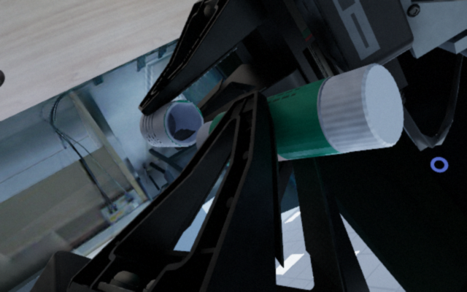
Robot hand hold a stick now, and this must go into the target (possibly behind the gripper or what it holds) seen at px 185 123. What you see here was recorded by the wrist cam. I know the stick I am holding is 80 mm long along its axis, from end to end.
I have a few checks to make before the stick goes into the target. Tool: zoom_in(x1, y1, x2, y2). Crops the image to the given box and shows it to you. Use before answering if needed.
zoom_in(60, 0, 320, 260)
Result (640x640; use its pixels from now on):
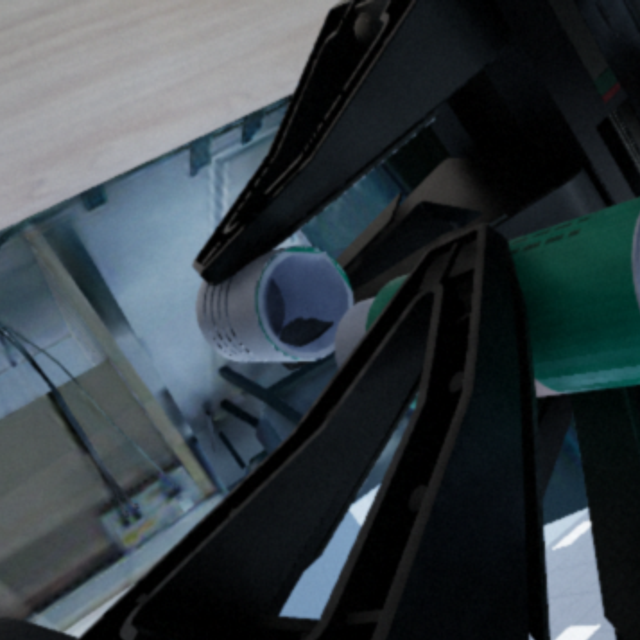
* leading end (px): (378,351)
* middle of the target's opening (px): (307,303)
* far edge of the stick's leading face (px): (419,347)
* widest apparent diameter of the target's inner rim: 100 px
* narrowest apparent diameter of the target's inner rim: 84 px
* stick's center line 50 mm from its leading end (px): (589,304)
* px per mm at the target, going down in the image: 4.7
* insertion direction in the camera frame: [-0.65, 0.00, 0.76]
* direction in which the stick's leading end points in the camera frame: [-0.64, 0.13, 0.76]
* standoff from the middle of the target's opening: 25.7 mm
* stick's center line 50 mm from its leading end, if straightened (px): (594,347)
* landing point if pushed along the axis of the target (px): (305,353)

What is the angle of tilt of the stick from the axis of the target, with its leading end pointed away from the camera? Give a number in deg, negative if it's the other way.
0

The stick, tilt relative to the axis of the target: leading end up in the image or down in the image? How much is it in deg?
down, 7°

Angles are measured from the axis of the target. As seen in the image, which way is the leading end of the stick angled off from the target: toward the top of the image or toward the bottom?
bottom

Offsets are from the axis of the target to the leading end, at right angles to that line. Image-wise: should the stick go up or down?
Up

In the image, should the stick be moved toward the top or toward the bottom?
Top

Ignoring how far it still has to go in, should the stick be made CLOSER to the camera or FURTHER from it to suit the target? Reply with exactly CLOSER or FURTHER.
FURTHER

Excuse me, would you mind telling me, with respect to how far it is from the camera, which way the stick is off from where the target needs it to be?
Too near the camera
